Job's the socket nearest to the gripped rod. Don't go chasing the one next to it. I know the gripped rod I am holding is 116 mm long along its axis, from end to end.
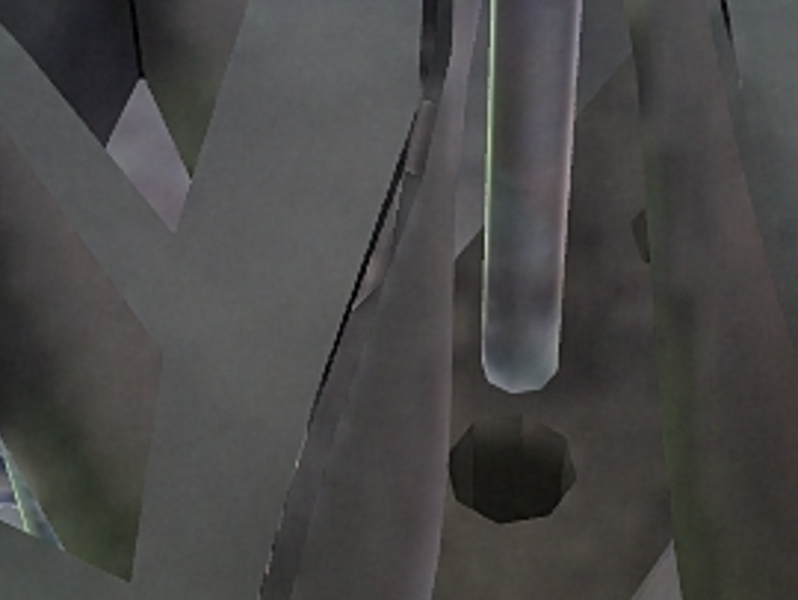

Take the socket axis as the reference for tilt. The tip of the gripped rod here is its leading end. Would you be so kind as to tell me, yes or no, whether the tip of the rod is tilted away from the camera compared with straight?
No
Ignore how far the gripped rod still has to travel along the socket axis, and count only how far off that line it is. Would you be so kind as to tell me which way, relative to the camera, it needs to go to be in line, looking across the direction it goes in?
Toward the camera
